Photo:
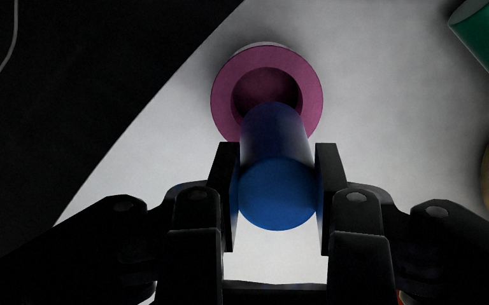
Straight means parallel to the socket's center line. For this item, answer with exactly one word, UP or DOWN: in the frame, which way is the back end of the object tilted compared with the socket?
DOWN
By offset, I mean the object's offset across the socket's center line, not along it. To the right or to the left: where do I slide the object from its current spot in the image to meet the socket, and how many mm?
To the left, 2.7 mm
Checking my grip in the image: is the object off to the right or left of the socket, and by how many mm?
Right, 2.7 mm
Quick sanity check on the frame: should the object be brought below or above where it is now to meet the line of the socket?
Above
